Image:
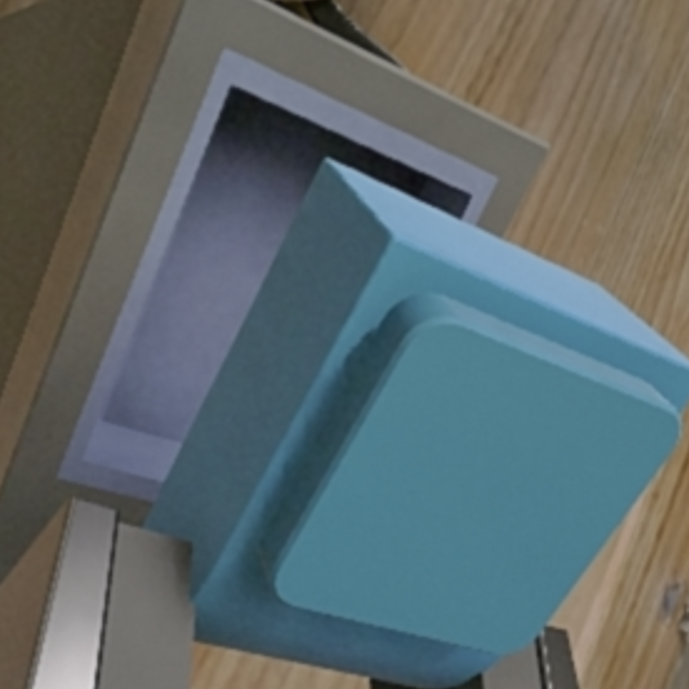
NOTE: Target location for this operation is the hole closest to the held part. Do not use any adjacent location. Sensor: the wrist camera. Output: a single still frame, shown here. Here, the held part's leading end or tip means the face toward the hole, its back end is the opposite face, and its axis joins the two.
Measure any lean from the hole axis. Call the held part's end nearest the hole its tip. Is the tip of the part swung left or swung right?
It's swung right.
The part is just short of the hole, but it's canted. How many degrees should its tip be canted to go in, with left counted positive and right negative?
+2°
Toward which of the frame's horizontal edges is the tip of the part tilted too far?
Toward the top edge
